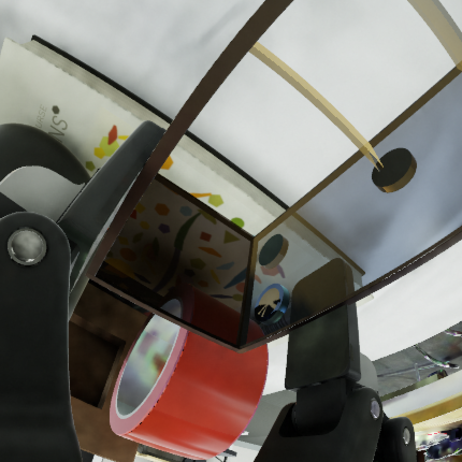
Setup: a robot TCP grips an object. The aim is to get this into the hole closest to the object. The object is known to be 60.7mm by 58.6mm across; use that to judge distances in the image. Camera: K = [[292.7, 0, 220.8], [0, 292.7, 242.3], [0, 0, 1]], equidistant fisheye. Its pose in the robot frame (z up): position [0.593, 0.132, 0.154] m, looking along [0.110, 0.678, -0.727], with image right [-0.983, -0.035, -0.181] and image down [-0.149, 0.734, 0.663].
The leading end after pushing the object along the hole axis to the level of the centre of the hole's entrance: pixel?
(95, 347)

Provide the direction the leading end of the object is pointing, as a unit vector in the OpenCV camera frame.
[-0.57, 0.51, 0.64]

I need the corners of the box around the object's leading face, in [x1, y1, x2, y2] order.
[84, 172, 255, 354]

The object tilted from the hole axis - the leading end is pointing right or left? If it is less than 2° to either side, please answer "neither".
neither

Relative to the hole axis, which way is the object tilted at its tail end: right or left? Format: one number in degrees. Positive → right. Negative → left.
-1

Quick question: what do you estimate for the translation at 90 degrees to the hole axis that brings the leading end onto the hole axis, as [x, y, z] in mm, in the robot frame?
[7.8, -5.3, 14.1]

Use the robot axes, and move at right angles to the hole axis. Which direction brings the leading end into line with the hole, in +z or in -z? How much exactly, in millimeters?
+z, 14.1 mm

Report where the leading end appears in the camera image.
(188, 255)

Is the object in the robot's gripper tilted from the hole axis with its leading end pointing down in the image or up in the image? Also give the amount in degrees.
Up, 1°

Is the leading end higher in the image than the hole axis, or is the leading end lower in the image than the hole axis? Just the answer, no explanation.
Higher

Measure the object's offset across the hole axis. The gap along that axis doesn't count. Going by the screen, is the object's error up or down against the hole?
The error is up on the screen.

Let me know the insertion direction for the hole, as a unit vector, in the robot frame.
[0.56, 0.83, 0.00]

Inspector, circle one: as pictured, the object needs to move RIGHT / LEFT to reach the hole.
Left

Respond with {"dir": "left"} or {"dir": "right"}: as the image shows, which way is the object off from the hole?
{"dir": "right"}

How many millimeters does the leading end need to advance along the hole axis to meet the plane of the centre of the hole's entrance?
Unclear from this far: probably 133 to 157 mm. A closer look would settle it.

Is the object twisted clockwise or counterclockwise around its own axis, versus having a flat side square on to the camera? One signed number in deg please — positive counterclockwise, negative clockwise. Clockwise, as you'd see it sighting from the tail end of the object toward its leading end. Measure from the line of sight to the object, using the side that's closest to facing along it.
21
